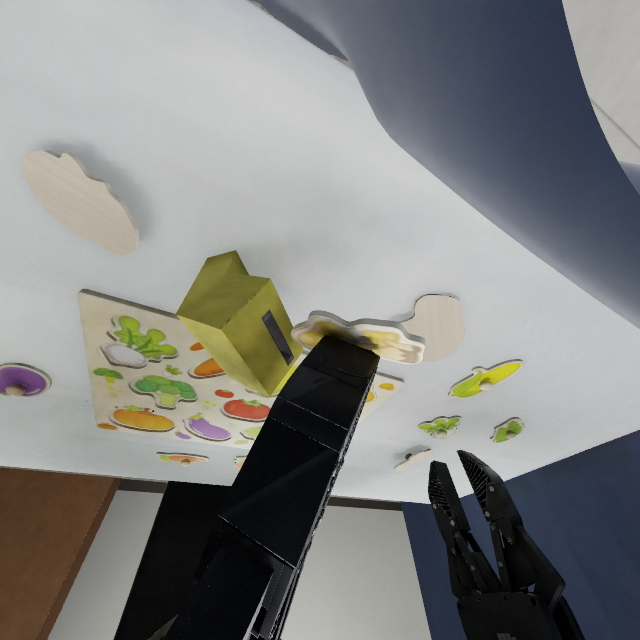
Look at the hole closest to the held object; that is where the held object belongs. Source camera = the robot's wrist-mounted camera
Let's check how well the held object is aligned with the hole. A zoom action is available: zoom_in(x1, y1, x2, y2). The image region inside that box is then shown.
zoom_in(200, 260, 440, 500)
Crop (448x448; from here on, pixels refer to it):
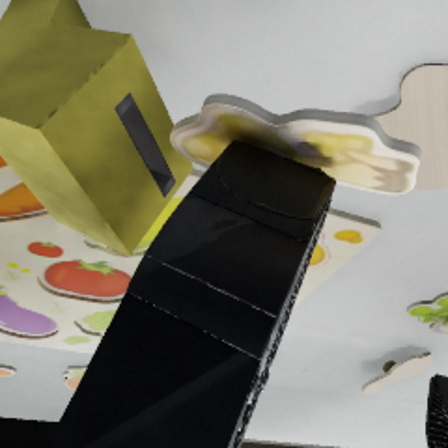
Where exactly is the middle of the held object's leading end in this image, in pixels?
(183, 151)
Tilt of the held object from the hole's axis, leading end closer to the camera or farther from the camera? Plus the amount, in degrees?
11.0° farther
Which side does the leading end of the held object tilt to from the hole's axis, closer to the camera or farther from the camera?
Farther
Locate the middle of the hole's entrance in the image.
(148, 149)
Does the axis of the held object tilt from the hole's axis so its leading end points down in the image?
Yes
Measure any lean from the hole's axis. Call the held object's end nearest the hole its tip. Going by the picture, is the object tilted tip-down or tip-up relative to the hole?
tip-down
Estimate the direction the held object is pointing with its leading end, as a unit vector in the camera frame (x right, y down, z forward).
[-0.76, 0.05, 0.65]
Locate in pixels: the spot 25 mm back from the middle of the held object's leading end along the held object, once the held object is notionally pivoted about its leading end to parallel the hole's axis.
(257, 173)
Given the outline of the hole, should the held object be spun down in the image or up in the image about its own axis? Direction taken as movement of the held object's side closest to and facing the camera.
Up
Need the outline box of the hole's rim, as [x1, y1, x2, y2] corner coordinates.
[120, 101, 172, 190]
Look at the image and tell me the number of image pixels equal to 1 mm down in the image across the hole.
3.3
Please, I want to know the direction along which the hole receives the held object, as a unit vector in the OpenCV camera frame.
[-0.83, -0.19, 0.53]
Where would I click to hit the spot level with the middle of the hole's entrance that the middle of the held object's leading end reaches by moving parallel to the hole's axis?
(149, 141)
